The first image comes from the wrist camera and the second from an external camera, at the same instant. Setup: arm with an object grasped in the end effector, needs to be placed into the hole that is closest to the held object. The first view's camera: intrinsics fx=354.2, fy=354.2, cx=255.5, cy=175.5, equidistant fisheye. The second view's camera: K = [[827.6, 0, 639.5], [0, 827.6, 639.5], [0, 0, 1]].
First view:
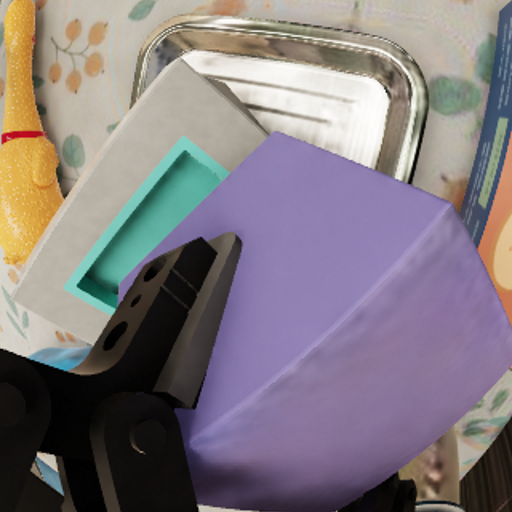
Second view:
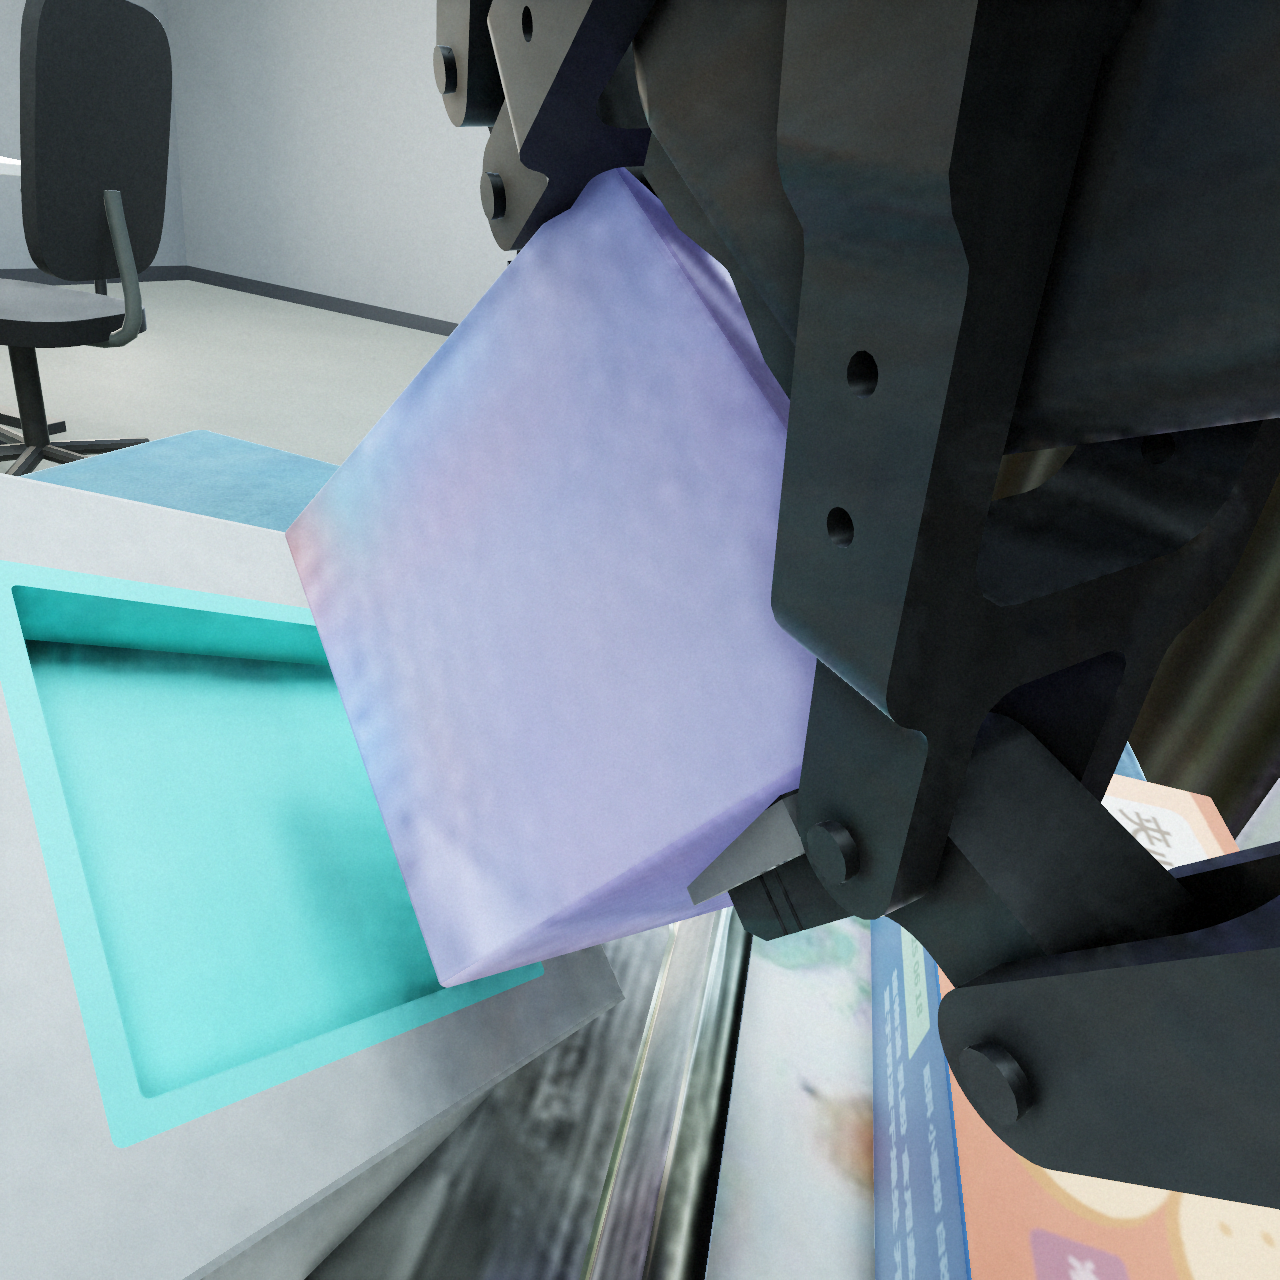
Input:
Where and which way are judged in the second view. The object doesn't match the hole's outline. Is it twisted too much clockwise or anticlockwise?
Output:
clockwise
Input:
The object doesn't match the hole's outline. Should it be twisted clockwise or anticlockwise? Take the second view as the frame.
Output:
anticlockwise
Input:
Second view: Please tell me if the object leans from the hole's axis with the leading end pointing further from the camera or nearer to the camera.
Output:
Further
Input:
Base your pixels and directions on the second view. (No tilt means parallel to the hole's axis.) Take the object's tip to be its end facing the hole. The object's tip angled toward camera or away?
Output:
away
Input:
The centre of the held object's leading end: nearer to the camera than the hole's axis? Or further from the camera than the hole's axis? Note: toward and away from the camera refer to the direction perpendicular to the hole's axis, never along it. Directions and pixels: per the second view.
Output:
Further
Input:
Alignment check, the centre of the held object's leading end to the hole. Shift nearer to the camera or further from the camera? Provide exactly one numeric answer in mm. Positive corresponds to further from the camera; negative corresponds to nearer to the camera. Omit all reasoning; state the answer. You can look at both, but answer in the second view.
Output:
-15.8
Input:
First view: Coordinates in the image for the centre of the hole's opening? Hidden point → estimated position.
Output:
(196, 266)
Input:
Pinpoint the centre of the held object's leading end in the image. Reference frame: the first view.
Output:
(267, 270)
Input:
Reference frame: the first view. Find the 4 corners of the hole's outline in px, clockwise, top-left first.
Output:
(178, 144), (303, 242), (212, 355), (75, 286)
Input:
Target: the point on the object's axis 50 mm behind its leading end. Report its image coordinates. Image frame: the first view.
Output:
(337, 371)
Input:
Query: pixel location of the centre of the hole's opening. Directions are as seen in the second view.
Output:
(306, 799)
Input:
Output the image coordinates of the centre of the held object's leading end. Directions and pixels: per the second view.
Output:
(533, 739)
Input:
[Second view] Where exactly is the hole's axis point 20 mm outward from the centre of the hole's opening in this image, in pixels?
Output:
(388, 740)
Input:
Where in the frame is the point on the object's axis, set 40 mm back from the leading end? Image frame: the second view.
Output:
(713, 598)
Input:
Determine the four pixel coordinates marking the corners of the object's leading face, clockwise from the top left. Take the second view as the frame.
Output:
(280, 532), (578, 588), (735, 905), (448, 1022)
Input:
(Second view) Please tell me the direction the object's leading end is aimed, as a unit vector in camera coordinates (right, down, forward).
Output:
[-0.70, 0.56, 0.44]
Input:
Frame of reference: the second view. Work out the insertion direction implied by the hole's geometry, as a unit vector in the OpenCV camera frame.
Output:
[-0.77, 0.52, 0.37]
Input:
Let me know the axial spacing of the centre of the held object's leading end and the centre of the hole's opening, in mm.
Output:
31.2 mm
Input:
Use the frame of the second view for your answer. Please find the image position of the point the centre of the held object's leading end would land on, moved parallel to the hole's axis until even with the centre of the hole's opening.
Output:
(407, 823)
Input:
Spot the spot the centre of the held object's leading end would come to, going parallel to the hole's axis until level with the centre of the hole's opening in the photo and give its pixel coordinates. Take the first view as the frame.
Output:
(236, 238)
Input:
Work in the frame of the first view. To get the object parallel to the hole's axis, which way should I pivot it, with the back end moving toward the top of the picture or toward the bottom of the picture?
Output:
Up
